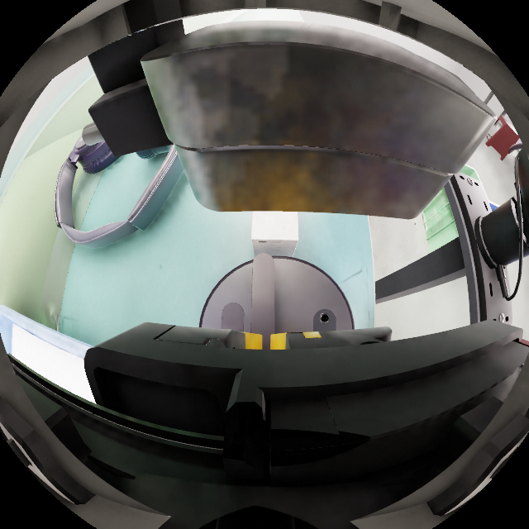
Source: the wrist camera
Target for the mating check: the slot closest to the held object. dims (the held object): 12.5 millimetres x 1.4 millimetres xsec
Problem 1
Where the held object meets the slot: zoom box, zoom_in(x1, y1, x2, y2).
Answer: zoom_in(210, 230, 330, 350)
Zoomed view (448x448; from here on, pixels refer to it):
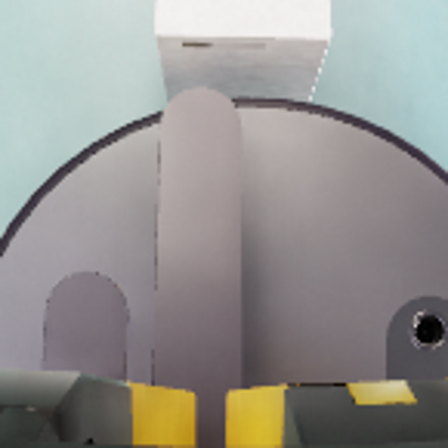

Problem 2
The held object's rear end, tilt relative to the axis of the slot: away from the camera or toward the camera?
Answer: Toward

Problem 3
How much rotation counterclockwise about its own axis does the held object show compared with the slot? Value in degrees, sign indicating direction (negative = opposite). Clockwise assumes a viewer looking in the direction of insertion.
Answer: -3

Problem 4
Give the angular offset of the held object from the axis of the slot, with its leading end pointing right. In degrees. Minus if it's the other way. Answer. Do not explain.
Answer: -1

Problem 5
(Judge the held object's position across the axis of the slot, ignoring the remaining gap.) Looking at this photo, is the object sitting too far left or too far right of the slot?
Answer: It's sitting too far left.

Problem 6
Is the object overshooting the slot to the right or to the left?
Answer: left

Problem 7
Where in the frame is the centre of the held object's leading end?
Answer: (201, 89)

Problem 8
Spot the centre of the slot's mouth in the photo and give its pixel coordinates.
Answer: (223, 45)

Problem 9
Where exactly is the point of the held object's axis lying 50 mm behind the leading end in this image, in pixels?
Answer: (196, 419)

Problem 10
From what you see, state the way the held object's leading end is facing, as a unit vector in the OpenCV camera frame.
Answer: [0.01, -0.93, 0.37]

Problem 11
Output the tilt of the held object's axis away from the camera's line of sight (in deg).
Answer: 66°

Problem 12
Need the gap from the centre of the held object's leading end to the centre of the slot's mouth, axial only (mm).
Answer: 7 mm

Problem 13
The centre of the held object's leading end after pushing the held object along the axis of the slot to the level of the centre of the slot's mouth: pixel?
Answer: (202, 45)
